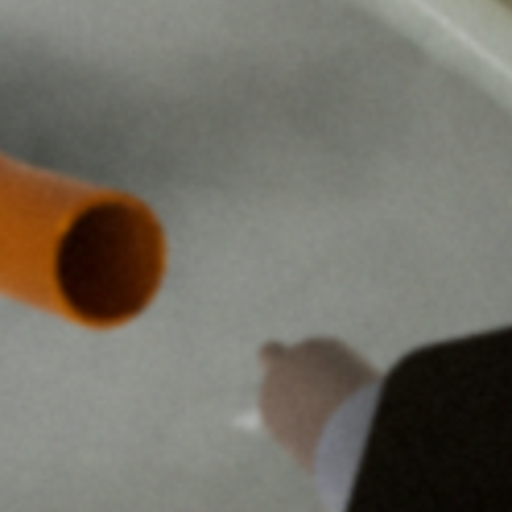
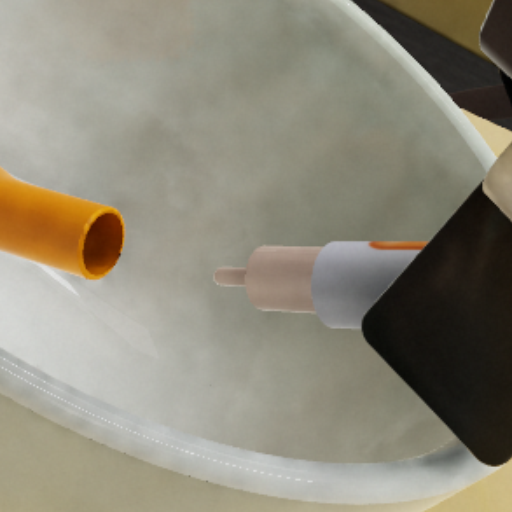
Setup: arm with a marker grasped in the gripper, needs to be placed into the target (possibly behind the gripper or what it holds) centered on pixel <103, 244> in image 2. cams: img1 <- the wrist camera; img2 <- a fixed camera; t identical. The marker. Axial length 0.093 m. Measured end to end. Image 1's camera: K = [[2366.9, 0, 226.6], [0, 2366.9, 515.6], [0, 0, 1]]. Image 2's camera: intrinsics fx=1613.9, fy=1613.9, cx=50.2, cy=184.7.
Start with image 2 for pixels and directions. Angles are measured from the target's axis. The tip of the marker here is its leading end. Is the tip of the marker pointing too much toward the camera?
No
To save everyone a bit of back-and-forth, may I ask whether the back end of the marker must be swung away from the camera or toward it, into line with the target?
Away
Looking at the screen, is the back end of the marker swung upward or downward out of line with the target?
upward
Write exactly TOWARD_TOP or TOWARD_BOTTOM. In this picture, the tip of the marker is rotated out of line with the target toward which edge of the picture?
TOWARD_BOTTOM
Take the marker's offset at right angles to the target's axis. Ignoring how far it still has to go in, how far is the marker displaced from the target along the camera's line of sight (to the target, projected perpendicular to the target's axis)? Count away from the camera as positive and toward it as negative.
-3 mm
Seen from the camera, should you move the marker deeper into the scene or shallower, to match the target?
Deeper
